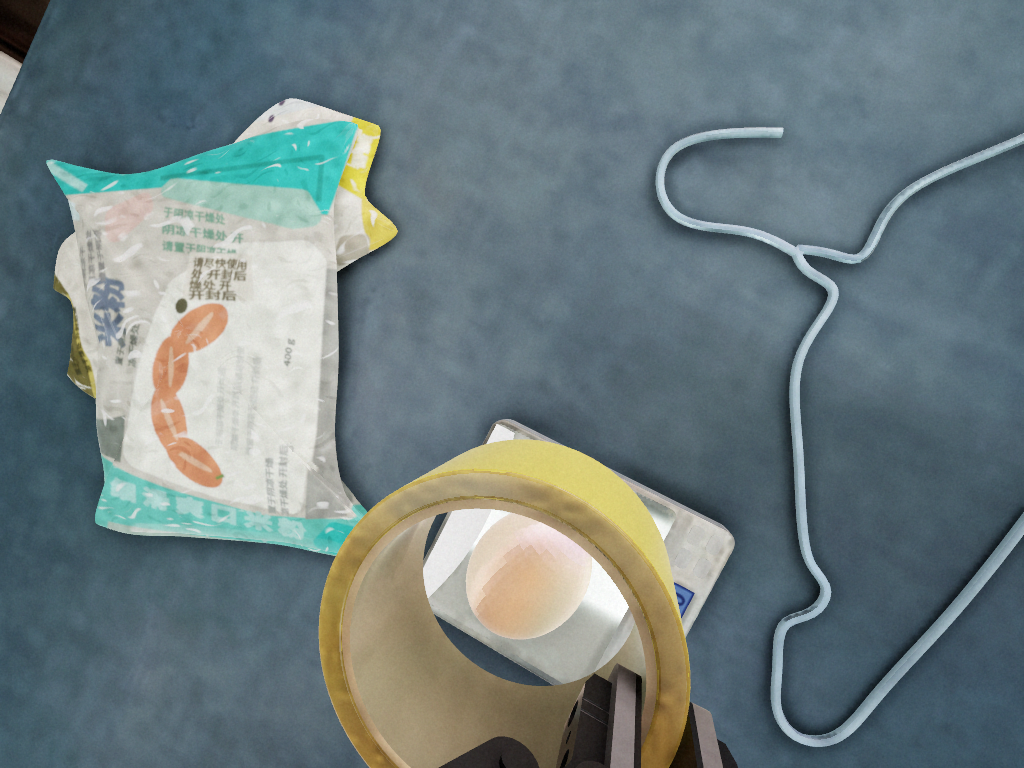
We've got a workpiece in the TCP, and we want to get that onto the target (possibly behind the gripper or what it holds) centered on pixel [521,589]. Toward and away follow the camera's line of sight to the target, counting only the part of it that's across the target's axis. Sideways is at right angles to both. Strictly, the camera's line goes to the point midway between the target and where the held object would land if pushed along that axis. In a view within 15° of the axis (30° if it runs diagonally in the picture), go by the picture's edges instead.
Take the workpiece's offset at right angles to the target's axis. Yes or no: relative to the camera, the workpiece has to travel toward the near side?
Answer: No
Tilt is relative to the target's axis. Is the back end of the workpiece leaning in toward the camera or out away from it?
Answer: away
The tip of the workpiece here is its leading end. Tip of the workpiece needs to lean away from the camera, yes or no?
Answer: Yes
